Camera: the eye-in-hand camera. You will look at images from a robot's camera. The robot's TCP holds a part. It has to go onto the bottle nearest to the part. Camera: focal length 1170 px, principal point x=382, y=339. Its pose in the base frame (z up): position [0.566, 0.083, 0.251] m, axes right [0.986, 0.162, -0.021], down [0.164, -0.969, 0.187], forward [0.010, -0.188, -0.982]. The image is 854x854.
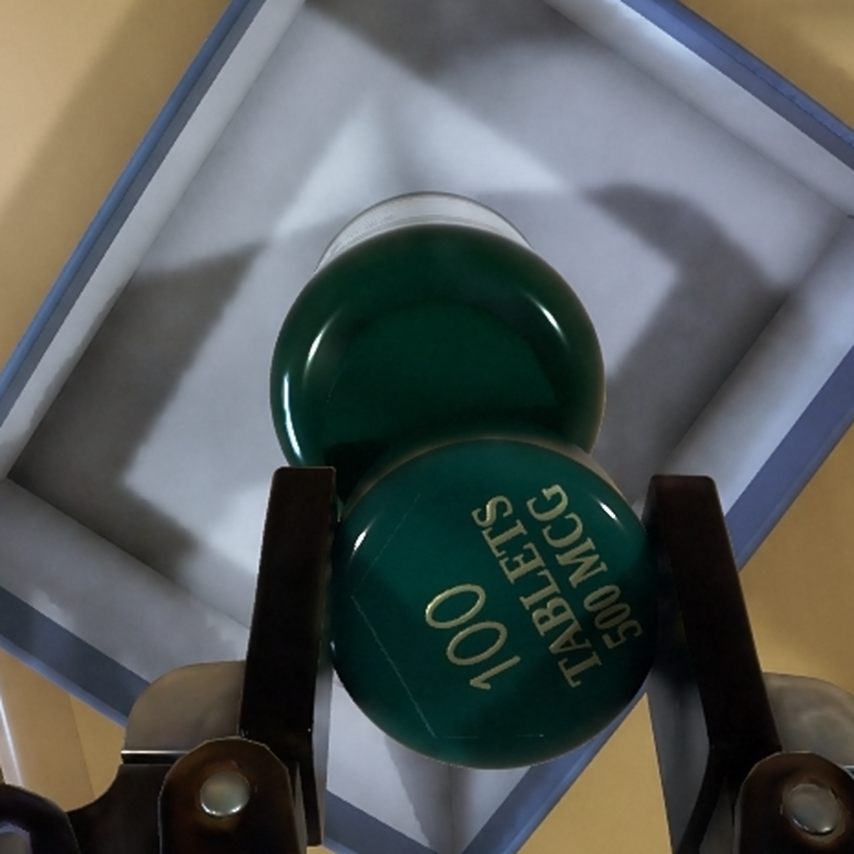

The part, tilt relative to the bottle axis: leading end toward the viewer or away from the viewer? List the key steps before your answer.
If it were straight, the part would be seen about 22° from end-on
It's seen about 18° from end-on
Its tail end leans 22 - 18 = 4° toward the viewer, so its leading end points away from the viewer
=> Away

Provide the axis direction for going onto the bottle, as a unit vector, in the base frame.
[0.00, 0.00, -1.00]

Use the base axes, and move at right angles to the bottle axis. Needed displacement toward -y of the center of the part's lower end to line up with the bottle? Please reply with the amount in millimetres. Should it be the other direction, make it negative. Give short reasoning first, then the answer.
Move to the right ≈ -3.1 mm, along [0.95, 0.31, 0.00]
Move away from the viewer ≈ -17.0 mm, along [0.31, -0.95, 0.00]
y: -3.1 × 0.31 + -17.0 × -0.95 = 15.2 mm
=> -15.2

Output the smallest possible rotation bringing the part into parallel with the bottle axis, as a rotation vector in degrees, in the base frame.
[3, 1, 0]

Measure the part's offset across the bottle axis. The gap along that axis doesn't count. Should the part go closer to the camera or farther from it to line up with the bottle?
Closer

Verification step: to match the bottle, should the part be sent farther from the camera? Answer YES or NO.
NO

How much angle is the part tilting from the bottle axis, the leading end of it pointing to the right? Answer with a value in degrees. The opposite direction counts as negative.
0
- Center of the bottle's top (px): x=442, y=439
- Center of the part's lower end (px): x=484, y=564
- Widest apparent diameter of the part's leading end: 305 px
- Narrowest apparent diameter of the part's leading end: 293 px
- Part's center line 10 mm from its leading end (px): x=488, y=590
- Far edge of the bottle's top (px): x=458, y=553
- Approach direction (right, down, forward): [0.02, -0.19, 0.98]
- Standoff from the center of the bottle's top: 1.3 mm
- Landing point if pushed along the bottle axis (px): x=483, y=560
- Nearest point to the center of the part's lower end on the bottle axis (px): x=442, y=442
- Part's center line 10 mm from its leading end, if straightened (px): x=489, y=595
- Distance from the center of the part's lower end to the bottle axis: 17.3 mm
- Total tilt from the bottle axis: 4°
